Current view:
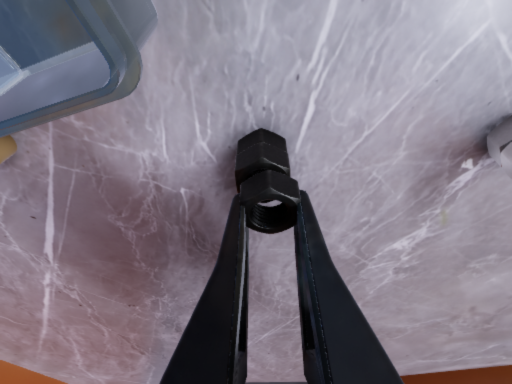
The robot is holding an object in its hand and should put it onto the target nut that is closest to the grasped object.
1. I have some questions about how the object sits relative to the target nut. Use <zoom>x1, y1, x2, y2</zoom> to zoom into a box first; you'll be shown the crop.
<zoom>200, 140, 330, 270</zoom>
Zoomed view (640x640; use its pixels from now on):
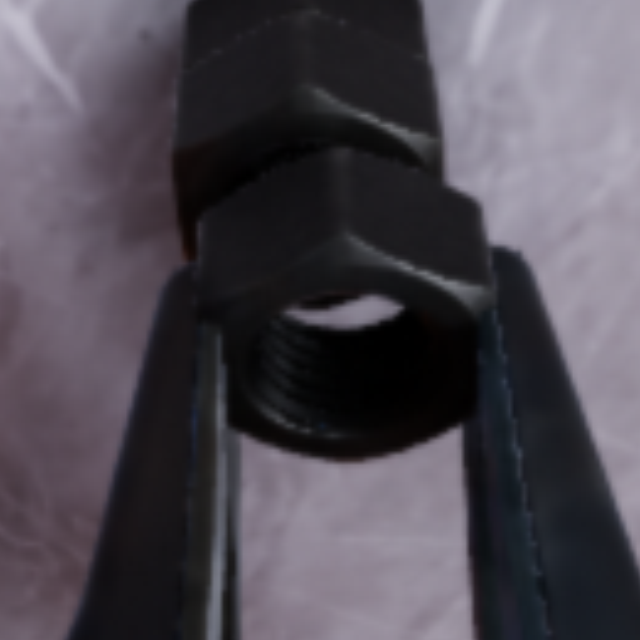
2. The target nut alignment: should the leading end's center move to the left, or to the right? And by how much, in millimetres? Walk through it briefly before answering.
Leading end at (342, 259), target nut at (310, 215)
Gap along the axis ≈ 3.6 mm
Pushed straight on, it lands at (341, 231)
Its miss has a component of 29.7 px to the right
Scale that way ≈ 11.38 px/mm
Offset = 29.7 / 11.38 = 2.6 mm
=> left, 2.6 mm
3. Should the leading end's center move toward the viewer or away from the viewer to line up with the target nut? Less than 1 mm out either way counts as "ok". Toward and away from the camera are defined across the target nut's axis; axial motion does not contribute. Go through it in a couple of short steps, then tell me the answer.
Leading end at (342, 259), target nut at (310, 215)
Gap along the axis ≈ 3.6 mm
Pushed straight on, it lands at (341, 231)
Its miss has a component of 17.5 px away from the viewer
Scale that way ≈ 8.41 px/mm
Offset = 17.5 / 8.41 = 2.1 mm
=> toward
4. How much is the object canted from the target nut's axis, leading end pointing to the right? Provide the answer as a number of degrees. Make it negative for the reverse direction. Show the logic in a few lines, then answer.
Leading end at (342, 259)
10 mm back along its center line: (346, 342)
If it were straight, that would be at (347, 344)
The difference has a component of 0.5 px to the left
At about 12.28 px/mm, that's 0.5 / 12.28 = 0.0 mm
Its tail end leans asin(0.0 / 10) = 0° that way
=> 0
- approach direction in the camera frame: [0.00, -0.69, 0.73]
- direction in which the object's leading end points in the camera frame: [0.00, -0.68, 0.74]
